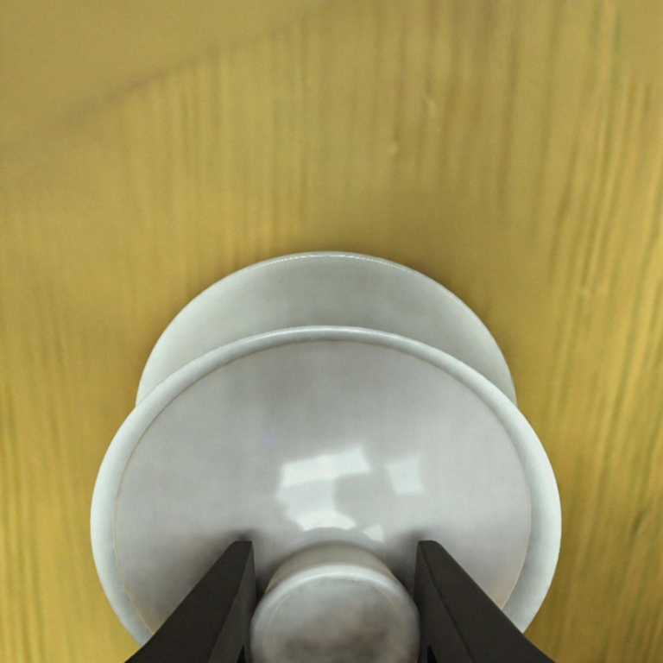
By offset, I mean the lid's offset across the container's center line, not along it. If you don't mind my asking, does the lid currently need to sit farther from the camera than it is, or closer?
farther
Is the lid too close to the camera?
Yes.
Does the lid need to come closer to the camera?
No.
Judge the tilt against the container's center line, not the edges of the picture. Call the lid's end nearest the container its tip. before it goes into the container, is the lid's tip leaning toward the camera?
no
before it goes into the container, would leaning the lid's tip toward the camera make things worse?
no
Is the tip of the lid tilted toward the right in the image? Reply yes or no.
no
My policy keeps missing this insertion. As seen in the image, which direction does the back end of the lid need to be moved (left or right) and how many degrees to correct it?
Left, 3 degrees
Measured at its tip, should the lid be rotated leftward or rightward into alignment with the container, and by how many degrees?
Rightward, 3°
